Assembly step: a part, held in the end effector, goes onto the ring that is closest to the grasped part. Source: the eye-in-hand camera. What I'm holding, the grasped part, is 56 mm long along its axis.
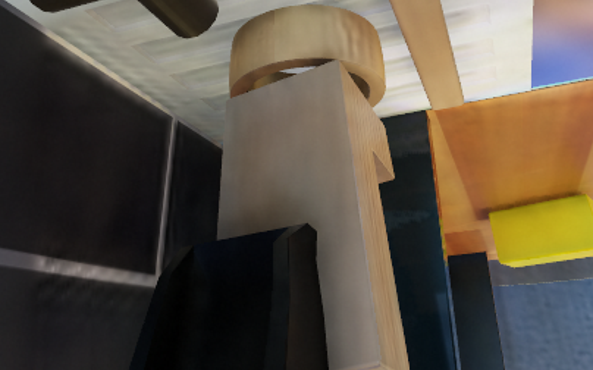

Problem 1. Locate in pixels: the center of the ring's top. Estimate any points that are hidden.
(308,95)
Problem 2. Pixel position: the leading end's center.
(309,113)
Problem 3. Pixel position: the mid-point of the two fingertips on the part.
(263,254)
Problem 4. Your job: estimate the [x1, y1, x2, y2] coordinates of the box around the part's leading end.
[225, 57, 385, 158]
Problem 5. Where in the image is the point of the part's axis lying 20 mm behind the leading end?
(315,190)
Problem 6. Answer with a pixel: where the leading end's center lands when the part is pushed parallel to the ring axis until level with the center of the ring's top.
(308,85)
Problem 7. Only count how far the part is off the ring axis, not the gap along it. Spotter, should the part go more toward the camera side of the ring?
No
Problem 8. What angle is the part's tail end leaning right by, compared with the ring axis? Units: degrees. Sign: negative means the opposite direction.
1.4
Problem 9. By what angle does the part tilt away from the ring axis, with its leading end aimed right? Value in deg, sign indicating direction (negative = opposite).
-1.4
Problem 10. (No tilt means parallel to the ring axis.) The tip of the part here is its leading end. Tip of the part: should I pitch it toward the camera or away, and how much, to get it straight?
Toward, 12.2°
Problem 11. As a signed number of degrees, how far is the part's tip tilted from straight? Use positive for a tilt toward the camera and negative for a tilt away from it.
-12.2°
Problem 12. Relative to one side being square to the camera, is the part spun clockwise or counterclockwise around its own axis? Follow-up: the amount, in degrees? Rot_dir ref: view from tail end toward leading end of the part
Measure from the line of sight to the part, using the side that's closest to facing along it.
Counterclockwise, 23.2°
